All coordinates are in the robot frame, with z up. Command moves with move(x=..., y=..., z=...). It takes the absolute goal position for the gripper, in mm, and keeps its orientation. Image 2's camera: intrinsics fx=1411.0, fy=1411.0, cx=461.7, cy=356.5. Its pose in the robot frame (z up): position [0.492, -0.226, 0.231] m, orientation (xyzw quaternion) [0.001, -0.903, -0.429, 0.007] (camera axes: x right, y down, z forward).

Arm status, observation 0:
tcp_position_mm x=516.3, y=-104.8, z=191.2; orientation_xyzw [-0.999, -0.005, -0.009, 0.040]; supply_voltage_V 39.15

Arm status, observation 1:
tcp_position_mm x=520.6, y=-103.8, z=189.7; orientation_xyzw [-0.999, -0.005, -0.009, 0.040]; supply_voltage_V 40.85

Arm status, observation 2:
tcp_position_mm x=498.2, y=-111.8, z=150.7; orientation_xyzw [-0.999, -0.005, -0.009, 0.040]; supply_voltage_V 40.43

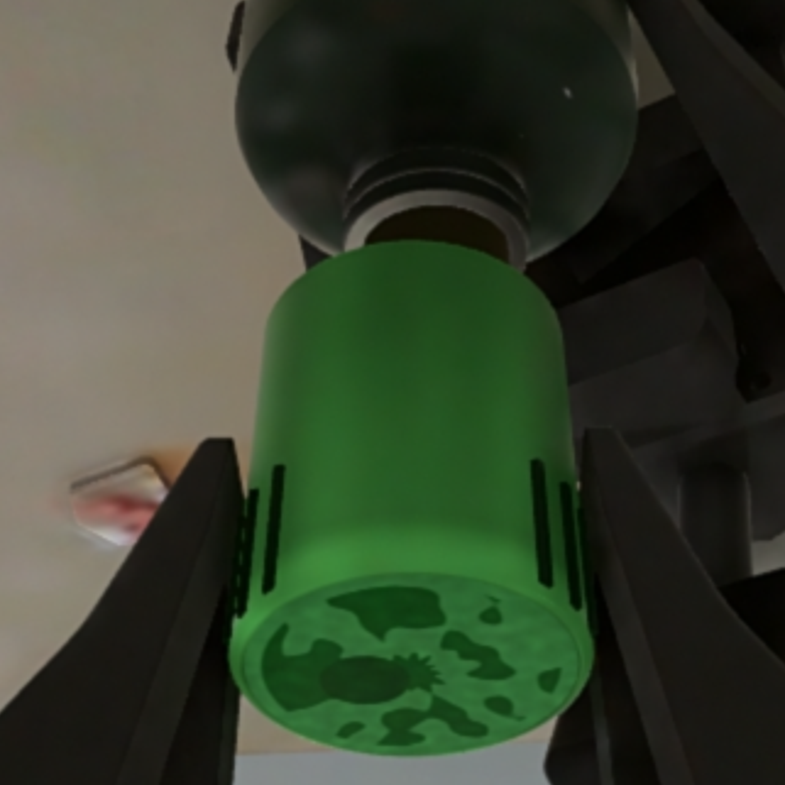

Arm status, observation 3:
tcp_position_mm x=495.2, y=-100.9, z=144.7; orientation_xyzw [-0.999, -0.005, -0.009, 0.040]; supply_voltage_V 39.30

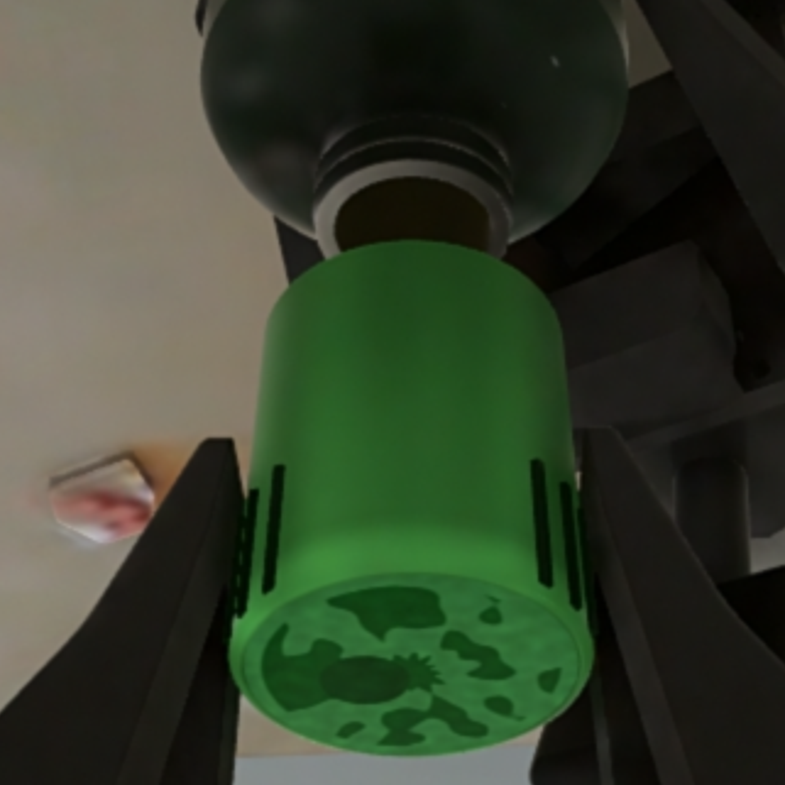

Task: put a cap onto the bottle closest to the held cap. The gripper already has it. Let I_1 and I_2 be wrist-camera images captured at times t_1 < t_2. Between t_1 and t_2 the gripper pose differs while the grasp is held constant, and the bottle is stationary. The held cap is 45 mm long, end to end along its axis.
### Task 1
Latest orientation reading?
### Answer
[-0.999, -0.005, -0.009, 0.040]
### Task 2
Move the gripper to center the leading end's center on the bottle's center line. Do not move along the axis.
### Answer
move(x=495.4, y=-102.9, z=144.7)
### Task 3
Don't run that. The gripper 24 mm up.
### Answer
move(x=495.2, y=-100.9, z=168.7)
